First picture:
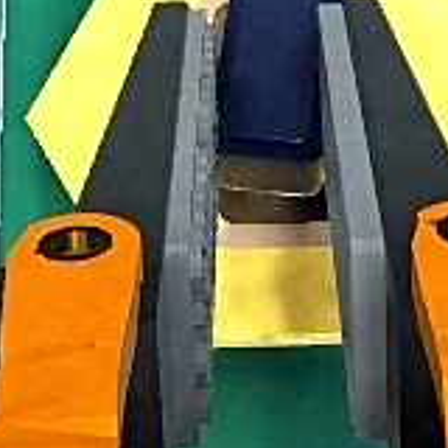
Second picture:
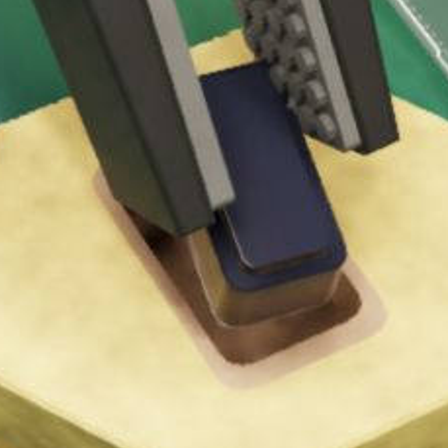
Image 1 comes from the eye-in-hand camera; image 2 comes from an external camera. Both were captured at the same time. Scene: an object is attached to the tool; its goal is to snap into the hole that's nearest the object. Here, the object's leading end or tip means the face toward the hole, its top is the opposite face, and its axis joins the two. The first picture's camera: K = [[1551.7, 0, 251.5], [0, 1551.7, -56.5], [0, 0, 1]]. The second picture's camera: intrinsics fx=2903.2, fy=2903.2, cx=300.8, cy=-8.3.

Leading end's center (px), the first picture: (278, 98)
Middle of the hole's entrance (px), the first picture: (281, 108)
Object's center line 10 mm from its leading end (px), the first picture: (276, 63)
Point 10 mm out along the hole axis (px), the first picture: (280, 93)
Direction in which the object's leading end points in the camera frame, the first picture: [0.04, 0.52, 0.85]
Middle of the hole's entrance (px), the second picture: (237, 246)
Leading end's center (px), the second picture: (241, 214)
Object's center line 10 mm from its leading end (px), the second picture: (252, 177)
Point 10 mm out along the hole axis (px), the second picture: (238, 193)
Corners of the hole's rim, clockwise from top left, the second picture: (107, 184), (242, 128), (371, 310), (232, 372)
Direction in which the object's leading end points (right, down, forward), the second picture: [-0.14, 0.49, 0.86]
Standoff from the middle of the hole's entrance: 5.9 mm
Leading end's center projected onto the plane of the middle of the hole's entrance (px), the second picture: (240, 246)
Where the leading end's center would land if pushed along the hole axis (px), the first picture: (279, 107)
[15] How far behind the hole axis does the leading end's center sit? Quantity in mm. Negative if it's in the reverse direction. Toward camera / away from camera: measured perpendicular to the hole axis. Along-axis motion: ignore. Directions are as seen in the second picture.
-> 0.0
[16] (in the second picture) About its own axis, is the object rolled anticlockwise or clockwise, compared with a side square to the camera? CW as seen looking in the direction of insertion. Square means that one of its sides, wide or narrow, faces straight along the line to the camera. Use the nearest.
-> Anticlockwise
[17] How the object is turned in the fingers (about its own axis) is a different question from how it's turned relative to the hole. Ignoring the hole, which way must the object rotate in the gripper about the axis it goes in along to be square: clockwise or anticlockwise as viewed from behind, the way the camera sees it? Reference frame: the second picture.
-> anticlockwise
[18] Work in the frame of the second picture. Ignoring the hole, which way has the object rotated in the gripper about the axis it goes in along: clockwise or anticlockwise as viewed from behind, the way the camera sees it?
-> clockwise
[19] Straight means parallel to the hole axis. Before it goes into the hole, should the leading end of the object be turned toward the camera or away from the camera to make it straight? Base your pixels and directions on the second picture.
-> toward
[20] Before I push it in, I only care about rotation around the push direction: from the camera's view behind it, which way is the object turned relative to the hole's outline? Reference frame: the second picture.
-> Clockwise
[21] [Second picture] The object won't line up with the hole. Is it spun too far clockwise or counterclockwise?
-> It's spun 9° too far clockwise.
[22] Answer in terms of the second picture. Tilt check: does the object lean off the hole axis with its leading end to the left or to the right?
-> Left
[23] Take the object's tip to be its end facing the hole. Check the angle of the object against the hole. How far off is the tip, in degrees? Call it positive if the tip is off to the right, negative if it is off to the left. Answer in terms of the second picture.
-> -7°
